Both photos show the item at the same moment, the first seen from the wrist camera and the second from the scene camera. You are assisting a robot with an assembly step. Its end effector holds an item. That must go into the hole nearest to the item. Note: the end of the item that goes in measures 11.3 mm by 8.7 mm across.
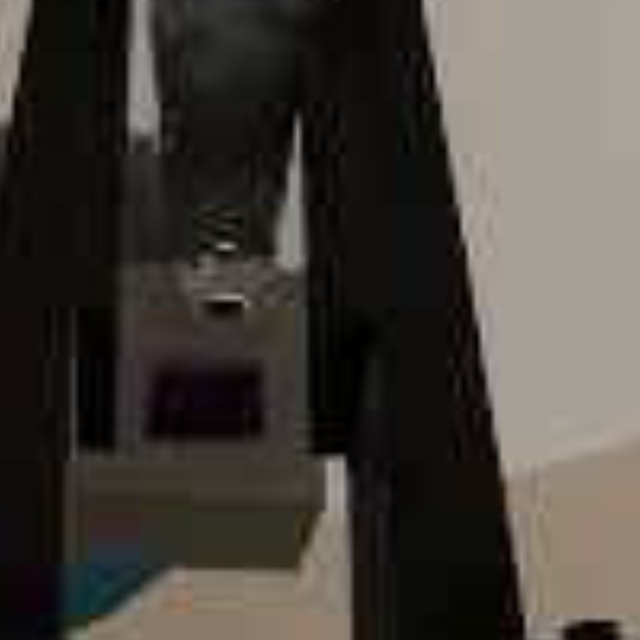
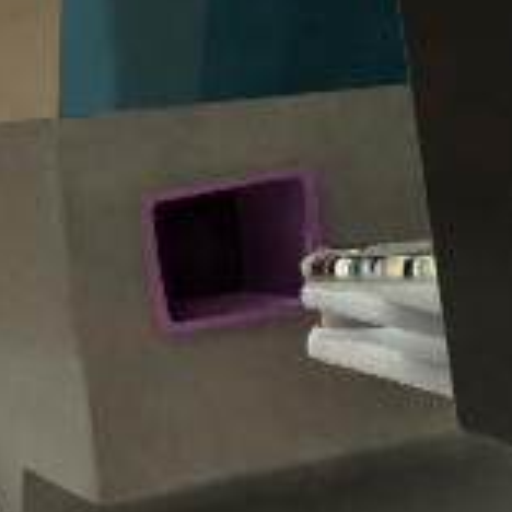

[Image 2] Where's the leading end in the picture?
(333, 294)

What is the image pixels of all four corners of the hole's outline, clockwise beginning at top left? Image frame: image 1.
(150, 356), (262, 362), (263, 443), (148, 437)

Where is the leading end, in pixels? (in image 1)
(225, 298)

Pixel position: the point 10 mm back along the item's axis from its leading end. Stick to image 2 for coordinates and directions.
(405, 302)

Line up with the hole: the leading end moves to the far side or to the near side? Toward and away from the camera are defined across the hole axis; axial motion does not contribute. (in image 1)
near side

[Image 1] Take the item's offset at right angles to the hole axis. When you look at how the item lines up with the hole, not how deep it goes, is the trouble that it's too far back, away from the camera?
Yes

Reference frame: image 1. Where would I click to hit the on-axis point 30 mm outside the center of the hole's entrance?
(237, 268)

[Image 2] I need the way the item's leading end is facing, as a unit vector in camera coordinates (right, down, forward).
[-0.62, -0.03, 0.78]

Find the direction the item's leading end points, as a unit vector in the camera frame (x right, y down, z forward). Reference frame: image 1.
[0.00, 0.64, 0.77]

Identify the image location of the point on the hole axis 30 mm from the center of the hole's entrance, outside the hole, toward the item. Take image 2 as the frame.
(396, 261)

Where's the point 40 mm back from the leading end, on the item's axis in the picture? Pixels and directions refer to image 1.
(232, 72)

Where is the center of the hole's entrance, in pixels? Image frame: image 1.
(206, 399)

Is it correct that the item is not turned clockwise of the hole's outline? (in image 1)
No

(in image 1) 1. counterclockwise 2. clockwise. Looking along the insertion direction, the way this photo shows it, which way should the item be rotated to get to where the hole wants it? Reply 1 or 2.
1

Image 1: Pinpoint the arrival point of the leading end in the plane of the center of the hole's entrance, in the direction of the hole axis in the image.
(206, 378)

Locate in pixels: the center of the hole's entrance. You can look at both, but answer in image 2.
(236, 248)

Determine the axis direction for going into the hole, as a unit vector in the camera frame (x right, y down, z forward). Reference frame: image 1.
[-0.10, 0.62, 0.77]

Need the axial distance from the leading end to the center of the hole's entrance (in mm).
19 mm

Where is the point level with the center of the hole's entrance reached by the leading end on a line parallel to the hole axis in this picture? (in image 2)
(239, 282)

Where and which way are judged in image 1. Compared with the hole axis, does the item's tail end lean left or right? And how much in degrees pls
left, 6°

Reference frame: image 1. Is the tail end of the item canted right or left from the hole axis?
left

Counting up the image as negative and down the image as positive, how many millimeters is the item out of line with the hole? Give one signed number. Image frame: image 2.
+3 mm

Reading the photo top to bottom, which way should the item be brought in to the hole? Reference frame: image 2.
Toward the top

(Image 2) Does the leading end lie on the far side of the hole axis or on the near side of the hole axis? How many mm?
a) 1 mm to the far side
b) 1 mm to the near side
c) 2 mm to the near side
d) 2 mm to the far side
a

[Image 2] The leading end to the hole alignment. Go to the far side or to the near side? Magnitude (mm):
near side, 1 mm

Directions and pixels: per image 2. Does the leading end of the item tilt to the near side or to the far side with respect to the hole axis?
near side

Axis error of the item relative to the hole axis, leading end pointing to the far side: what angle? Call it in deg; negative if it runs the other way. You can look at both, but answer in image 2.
-6
